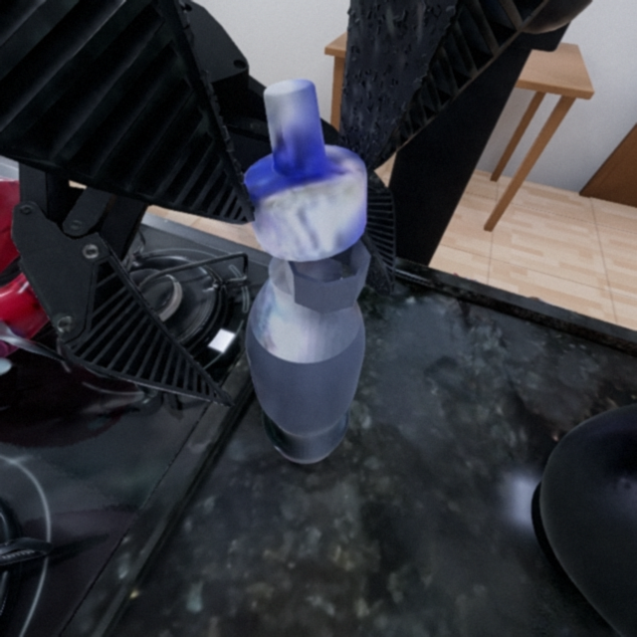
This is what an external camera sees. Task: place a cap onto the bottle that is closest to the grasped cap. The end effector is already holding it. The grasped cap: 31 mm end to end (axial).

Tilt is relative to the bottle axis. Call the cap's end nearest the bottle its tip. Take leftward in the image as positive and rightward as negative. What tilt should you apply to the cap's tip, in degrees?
9°
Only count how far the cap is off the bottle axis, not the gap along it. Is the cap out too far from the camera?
Yes
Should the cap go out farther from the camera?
No
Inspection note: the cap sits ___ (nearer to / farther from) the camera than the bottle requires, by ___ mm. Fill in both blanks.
Farther from, 3 mm
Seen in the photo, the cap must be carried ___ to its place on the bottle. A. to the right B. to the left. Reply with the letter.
A
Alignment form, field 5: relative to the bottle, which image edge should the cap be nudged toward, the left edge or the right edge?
Right edge
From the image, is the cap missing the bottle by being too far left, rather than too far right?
Yes
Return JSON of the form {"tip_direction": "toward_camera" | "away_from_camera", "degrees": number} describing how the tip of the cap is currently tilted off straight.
{"tip_direction": "toward_camera", "degrees": 4}
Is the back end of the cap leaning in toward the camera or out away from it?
away
